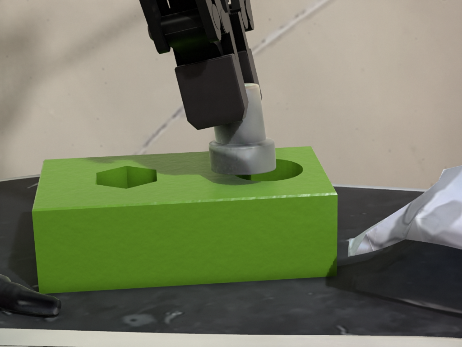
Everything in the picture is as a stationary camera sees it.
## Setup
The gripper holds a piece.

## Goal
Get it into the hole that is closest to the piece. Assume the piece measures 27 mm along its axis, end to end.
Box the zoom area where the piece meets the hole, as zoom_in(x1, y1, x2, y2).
zoom_in(120, 30, 340, 250)
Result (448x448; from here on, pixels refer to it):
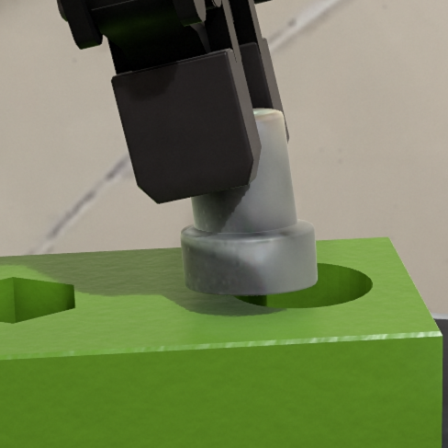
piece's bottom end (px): [251, 284]
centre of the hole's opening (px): [299, 284]
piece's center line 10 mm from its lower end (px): [248, 220]
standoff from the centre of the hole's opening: 2.8 mm
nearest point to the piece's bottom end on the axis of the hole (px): [299, 267]
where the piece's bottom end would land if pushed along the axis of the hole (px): [251, 301]
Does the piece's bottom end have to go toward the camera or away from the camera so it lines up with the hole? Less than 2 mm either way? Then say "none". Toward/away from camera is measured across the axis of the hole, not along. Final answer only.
away
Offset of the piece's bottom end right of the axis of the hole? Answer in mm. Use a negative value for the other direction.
-7.5
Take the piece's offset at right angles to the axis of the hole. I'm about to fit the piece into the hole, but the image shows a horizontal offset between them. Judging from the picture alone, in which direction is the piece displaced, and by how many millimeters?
Left, 7.5 mm.
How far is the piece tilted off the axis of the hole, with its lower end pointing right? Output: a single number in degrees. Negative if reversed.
+1
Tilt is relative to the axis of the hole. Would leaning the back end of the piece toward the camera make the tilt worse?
No
